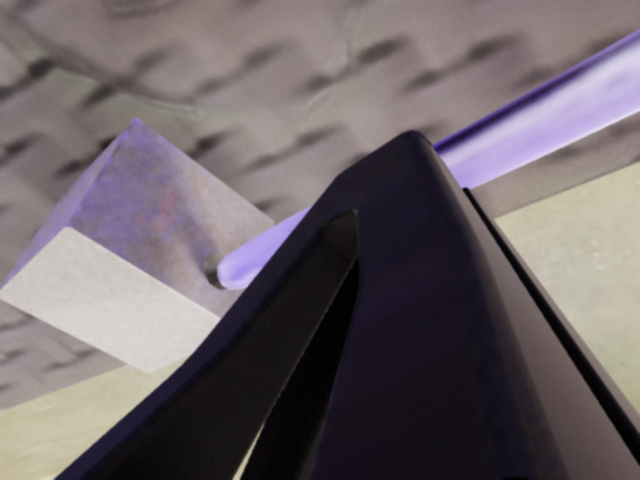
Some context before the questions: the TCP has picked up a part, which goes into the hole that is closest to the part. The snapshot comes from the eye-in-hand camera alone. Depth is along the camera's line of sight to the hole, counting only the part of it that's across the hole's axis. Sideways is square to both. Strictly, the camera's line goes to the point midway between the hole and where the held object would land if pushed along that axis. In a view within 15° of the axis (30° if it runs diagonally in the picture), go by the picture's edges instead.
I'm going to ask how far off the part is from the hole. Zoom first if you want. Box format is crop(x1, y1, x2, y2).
crop(190, 230, 320, 360)
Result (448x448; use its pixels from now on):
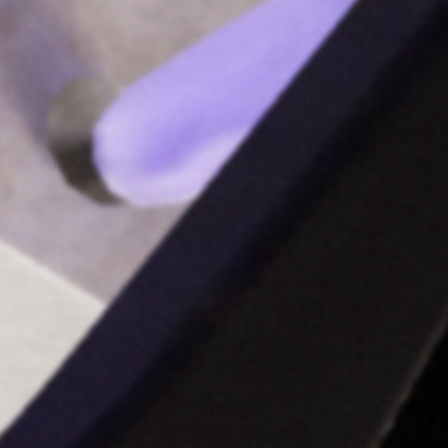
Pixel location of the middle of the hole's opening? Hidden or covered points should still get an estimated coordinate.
(108, 142)
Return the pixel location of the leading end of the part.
(131, 157)
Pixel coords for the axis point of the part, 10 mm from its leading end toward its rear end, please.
(240, 102)
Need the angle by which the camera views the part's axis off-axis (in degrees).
37 degrees
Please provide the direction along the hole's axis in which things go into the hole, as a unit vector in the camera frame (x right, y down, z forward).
[-0.69, 0.37, 0.62]
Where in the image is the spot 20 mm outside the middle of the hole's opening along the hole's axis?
(342, 7)
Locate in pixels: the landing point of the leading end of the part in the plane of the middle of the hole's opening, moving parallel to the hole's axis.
(95, 178)
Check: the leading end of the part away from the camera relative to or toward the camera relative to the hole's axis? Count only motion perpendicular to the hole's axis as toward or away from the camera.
Toward
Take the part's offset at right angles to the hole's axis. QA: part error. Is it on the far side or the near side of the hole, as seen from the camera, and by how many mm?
Near side, 2.1 mm
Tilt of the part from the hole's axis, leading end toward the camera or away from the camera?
Away
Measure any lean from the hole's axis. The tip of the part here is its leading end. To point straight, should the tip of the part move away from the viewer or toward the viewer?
toward
